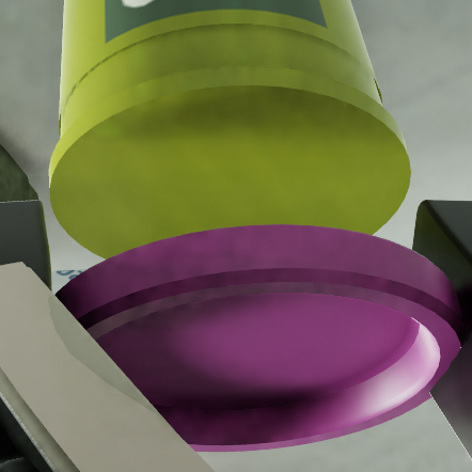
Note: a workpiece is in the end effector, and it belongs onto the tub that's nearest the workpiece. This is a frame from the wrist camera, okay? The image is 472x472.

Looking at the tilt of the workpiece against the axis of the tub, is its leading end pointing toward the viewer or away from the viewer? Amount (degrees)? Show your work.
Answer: If it were straight, the workpiece would be seen about 64° from end-on
It's seen about 65° from end-on
Its tail end leans 65 - 64 = 1° away from the viewer, so its leading end points toward the viewer
So: Toward, 1 degree

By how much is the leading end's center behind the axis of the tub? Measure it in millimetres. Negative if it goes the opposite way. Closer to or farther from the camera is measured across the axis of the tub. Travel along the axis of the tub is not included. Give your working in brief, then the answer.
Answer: Leading end at x=243, y=327, tub at x=228, y=193
Gap along the axis ≈ 20.4 mm
Pushed straight on, it lands at x=230, y=183
Its miss has a component of 9.1 px toward the viewer
Scale that way ≈ 4.13 px/mm
Offset = 9.1 / 4.13 = 2.2 mm
So: -2.2

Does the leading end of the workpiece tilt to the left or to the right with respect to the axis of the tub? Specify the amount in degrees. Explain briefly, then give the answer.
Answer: Leading end at x=243, y=327
10 mm back along its center line: x=252, y=406
If it were straight, that would be at x=250, y=406
The difference has a component of 2.0 px to the right
At about 8.73 px/mm, that's 2.0 / 8.73 = 0.2 mm
Its tail end leans asin(0.2 / 10) = 1° that way, so its leading end points to the left
So: Left, 1 degree
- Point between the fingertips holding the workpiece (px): x=225, y=260
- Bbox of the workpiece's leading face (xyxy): [35, 223, 456, 408]
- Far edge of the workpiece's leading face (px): x=250, y=407
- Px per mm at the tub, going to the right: 7.8
